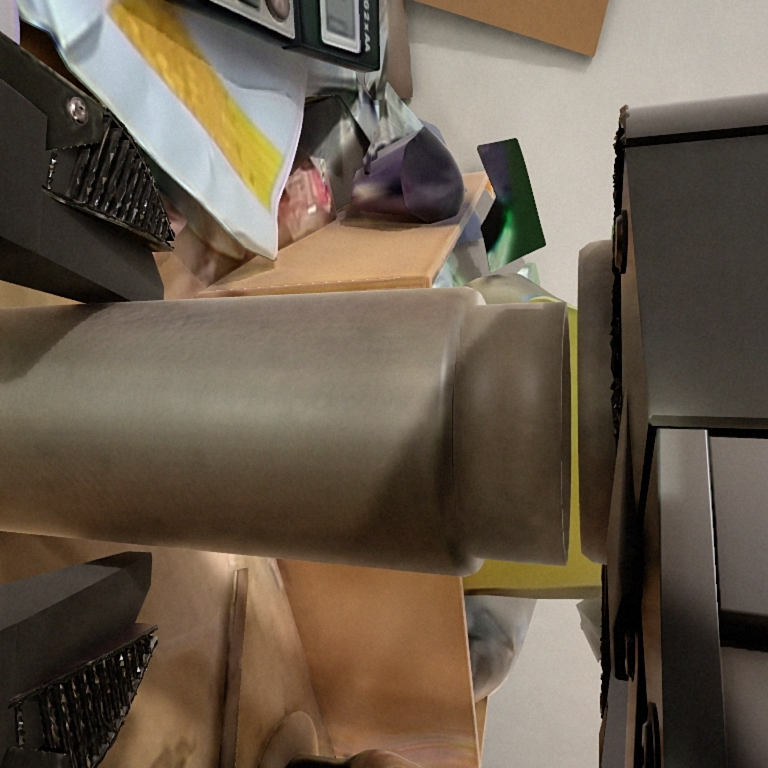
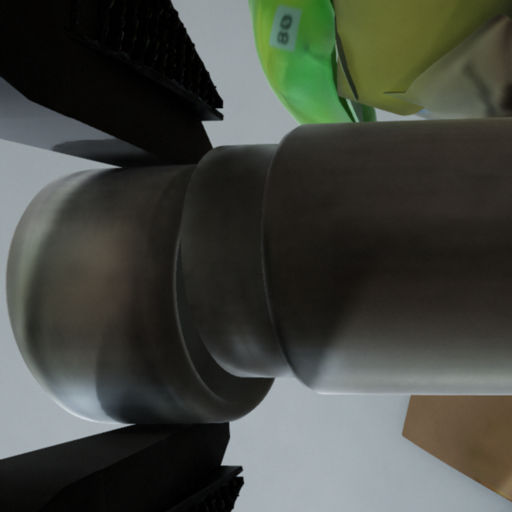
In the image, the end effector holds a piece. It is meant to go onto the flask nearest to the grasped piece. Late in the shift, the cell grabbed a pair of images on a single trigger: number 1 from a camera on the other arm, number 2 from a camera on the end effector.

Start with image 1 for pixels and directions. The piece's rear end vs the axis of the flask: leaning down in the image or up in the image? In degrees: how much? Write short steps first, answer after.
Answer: Leading end at (581, 401)
10 mm back along its center line: (635, 401)
If it were straight, that would be at (635, 401)
The difference has a component of 0.3 px up in the image
At about 5.16 px/mm, that's 0.3 / 5.16 = 0.1 mm
Its rear end leans asin(0.1 / 10) = 1° that way, so its leading end points down in the image
=> 1 degree up
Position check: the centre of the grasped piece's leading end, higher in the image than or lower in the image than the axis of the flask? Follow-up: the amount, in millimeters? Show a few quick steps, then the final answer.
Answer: Leading end at (581, 401), flask at (567, 434)
Gap along the axis ≈ 2.8 mm
Pushed straight on, it lands at (566, 400)
Its miss has a component of 33.6 px up in the image
Scale that way ≈ 4.94 px/mm
Offset = 33.6 / 4.94 = 6.8 mm
=> 6.8 mm higher
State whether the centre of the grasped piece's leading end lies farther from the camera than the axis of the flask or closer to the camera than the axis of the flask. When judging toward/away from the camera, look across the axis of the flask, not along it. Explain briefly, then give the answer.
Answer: Image 1: leading end at (581, 401), flask at (567, 434)
Image 2: leading end at (238, 295), flask at (241, 264)
Let g be the gap along the axis, d the offset away from image 1's camera, and s the offset downward in image 1
s ≈ -6.8 mm
In image 1 it looks 2.7 mm out along the axis: 1.0 g + 0.04 d = 2.7
In image 2 it looks 7.5 mm across the axis (down is positive): -0.74 d - 0.67 s = 7.5
Solving: g = 2.9 mm, d = -4.0 mm
=> closer
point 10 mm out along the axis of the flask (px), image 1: (619, 435)
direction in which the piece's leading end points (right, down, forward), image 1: [-0.95, 0.01, 0.32]
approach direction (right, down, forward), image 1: [-0.95, 0.00, 0.32]
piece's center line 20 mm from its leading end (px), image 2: (160, 297)
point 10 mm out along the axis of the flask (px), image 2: (201, 265)
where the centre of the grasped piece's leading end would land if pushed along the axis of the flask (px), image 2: (249, 295)
